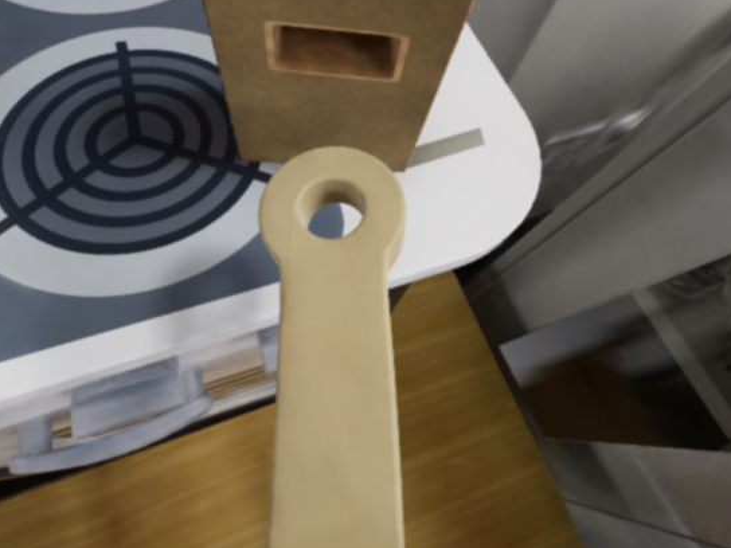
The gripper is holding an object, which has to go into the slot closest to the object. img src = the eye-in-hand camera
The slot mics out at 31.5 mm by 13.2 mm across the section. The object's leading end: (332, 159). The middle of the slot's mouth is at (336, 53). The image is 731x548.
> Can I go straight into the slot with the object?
No. Twist the object 10.5 degrees clockwise, as seen from its back end. Then push it straight in.
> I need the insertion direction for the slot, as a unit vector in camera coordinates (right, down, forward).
[-0.01, -0.91, 0.42]
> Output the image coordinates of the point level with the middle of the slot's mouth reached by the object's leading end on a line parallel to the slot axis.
(335, 53)
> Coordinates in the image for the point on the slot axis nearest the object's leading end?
(333, 159)
